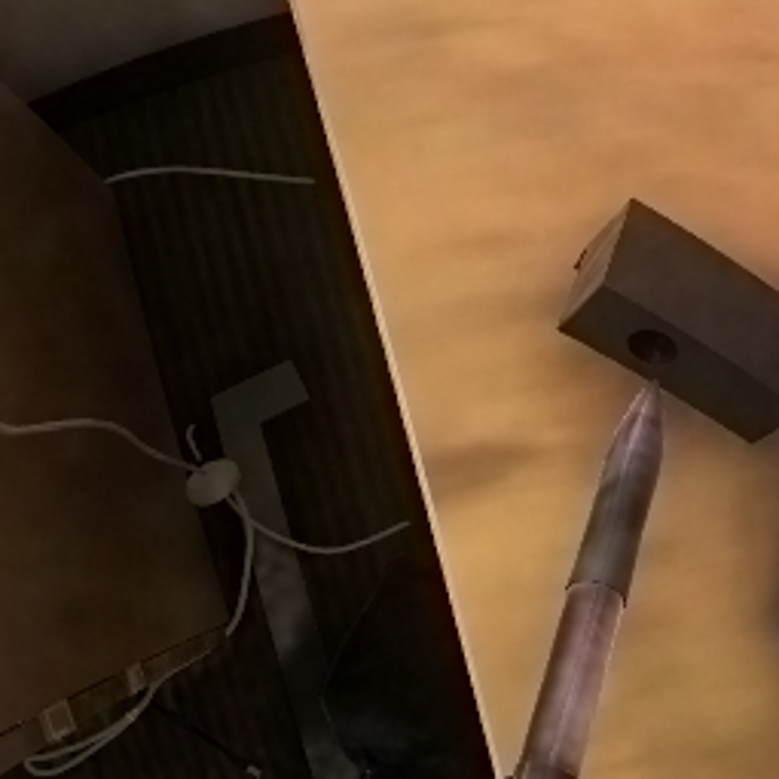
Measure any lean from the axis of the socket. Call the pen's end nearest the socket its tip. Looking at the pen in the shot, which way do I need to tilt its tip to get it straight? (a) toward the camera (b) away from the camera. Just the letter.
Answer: a

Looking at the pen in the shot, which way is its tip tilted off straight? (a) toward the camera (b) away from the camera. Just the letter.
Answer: b

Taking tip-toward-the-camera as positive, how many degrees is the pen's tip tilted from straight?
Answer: -3.1 degrees

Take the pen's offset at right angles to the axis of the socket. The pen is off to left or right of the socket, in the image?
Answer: Right

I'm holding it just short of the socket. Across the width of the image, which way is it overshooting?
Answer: To the right.

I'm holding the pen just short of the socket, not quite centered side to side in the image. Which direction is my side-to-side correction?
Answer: Leftward.
